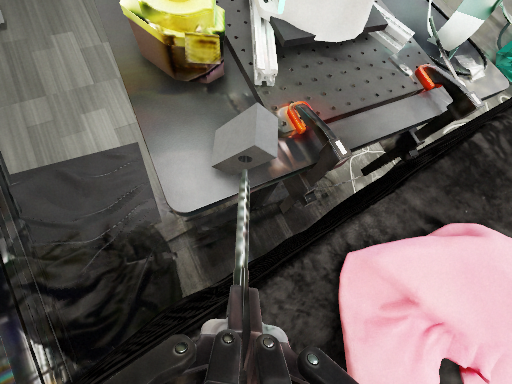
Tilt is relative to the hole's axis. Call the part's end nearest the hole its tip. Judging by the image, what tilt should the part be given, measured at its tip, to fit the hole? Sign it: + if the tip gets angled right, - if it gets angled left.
2°

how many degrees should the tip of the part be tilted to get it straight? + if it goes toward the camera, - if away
+15°

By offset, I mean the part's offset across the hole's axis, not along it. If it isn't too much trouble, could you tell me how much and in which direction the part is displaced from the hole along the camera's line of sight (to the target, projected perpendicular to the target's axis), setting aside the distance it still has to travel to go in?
3.6 mm away from the camera

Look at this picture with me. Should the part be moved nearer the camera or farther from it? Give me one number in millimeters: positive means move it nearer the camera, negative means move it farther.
+3.6 mm

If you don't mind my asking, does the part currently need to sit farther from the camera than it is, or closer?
closer
